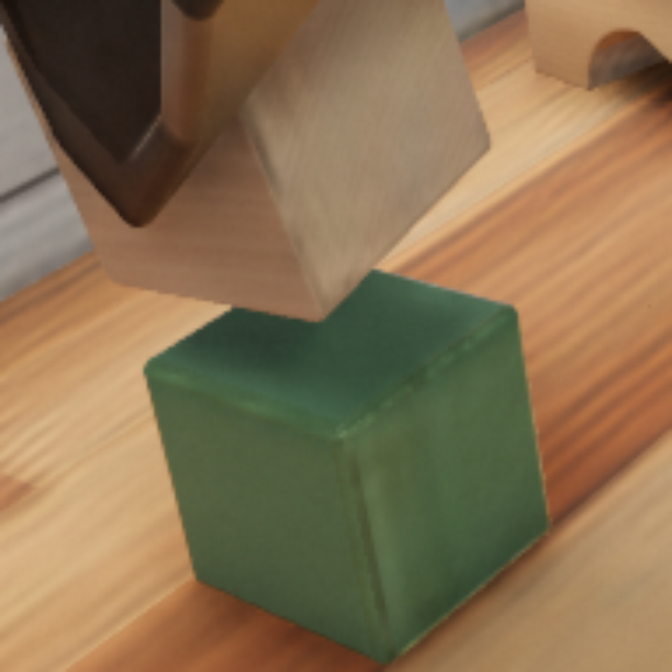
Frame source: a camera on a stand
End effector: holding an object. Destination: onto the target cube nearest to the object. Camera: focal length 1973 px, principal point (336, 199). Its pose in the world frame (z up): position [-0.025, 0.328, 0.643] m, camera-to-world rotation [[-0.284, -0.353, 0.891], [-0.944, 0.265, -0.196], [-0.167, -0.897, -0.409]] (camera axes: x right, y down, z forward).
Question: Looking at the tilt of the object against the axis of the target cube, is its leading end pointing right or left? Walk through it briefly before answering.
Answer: Leading end at (302, 218)
10 mm back along its center line: (271, 136)
If it were straight, that would be at (285, 128)
The difference has a component of 14.6 px left
At about 10.08 px/mm, that's 14.6 / 10.08 = 1.4 mm
Its back end leans asin(1.4 / 10) = 8° that way, so its leading end points right
=> Right
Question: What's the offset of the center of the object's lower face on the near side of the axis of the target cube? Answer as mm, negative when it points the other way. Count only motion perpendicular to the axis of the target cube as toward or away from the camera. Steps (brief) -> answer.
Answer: Leading end at (302, 218), target cube at (327, 332)
Gap along the axis ≈ 13.1 mm
Pushed straight on, it lands at (324, 331)
Its miss has a component of 1.2 px to the far side
Scale that way ≈ 4.49 px/mm
Offset = 1.2 / 4.49 = 0.3 mm
=> -0.3
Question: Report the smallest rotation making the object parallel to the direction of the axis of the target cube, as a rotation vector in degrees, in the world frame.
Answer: [9, 3, 0]
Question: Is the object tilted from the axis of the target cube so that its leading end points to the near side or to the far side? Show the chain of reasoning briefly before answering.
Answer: Leading end at (302, 218)
10 mm back along its center line: (271, 136)
If it were straight, that would be at (285, 128)
The difference has a component of 3.1 px to the near side
At about 3.76 px/mm, that's 3.1 / 3.76 = 0.8 mm
Its back end leans asin(0.8 / 10) = 5° that way, so its leading end points to the far side
=> Far side
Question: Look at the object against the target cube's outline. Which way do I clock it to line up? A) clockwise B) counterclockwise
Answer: A
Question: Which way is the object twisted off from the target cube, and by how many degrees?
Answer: Counterclockwise, 4°
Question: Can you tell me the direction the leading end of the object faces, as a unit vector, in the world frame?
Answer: [0.05, -0.16, -0.99]
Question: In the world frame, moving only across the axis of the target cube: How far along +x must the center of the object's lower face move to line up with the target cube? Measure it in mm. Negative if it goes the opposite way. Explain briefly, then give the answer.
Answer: Move right ≈ 0.3 mm, along [-0.20, -0.98, 0.00]
Move to the far side ≈ -0.3 mm, along [0.98, -0.20, 0.00]
x: 0.3 × -0.2 + -0.3 × 0.98 = -0.4 mm
=> -0.4
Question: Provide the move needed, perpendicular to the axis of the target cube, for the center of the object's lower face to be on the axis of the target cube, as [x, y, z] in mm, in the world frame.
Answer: [-0.3, -0.3, 0.0]
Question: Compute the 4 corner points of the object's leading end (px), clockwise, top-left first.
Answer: (108, 285), (282, 129), (497, 151), (326, 326)
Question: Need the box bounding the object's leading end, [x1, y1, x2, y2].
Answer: [108, 129, 497, 326]
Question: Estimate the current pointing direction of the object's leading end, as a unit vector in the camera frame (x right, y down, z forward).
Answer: [0.30, 0.82, 0.48]
